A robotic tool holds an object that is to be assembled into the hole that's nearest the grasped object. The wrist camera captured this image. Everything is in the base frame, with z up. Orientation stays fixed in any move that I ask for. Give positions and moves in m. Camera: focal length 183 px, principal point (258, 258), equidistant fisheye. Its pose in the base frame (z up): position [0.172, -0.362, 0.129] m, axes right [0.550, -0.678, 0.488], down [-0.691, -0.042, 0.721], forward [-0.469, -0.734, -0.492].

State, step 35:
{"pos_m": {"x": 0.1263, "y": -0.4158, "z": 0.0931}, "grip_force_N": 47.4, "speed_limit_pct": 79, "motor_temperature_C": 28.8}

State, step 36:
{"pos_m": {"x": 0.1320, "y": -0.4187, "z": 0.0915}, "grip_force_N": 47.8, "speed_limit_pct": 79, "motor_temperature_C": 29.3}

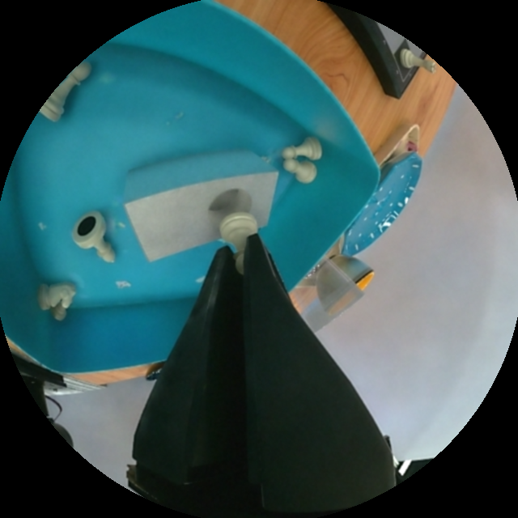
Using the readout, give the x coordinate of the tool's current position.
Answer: 0.1320
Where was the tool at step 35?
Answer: {"x": 0.1263, "y": -0.4158, "z": 0.0931}
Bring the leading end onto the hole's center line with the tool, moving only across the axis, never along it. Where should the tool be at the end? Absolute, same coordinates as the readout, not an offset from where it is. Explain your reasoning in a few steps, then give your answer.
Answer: Now at {"x": 0.1320, "y": -0.4187, "z": 0.0915}
Move by {"x": 0.0037, "y": 0.0037, "z": 0.0000}
x: 0.1320 + 0.0037 = 0.1357
y: -0.4187 + 0.0037 = -0.4150
z: 0.0915 + 0.0000 = 0.0915
Final answer: {"x": 0.1357, "y": -0.4150, "z": 0.0915}
